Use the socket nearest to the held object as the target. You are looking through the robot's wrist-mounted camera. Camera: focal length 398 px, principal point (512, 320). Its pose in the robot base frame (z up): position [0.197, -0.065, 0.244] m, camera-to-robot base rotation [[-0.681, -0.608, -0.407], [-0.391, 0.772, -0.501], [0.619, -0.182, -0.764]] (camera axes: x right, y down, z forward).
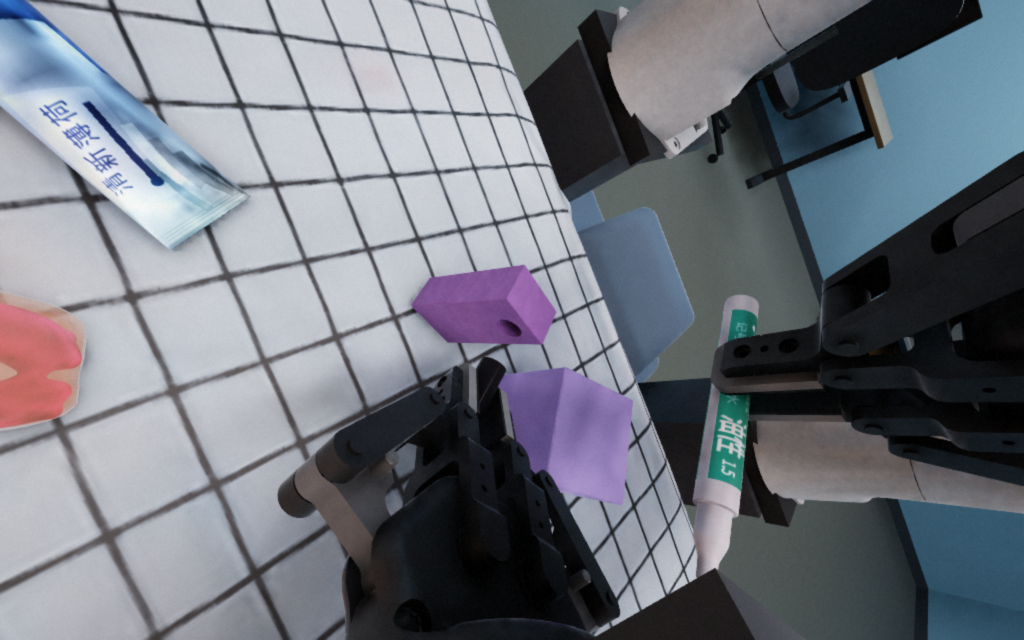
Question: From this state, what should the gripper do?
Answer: Move the held object 2 mm left and 4 mm away from the camera. Then push it straight in.
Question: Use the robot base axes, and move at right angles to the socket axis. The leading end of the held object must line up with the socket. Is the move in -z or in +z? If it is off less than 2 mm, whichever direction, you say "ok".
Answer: -z
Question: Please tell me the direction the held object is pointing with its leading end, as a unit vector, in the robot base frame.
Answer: [-0.02, -1.00, 0.02]
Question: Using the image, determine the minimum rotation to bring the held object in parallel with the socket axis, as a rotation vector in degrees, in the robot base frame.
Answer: [1, 0, 1]
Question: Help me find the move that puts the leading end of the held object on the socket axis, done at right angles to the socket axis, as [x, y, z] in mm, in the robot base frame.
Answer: [-0.6, 0.0, -4.7]
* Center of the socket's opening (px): (508, 328)
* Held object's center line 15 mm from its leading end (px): (480, 388)
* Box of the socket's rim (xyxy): [495, 319, 521, 336]
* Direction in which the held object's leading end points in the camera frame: [0.41, -0.77, 0.49]
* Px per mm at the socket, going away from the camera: 0.8
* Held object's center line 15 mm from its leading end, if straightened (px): (481, 389)
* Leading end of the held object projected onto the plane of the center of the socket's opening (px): (512, 326)
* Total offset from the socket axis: 5 mm
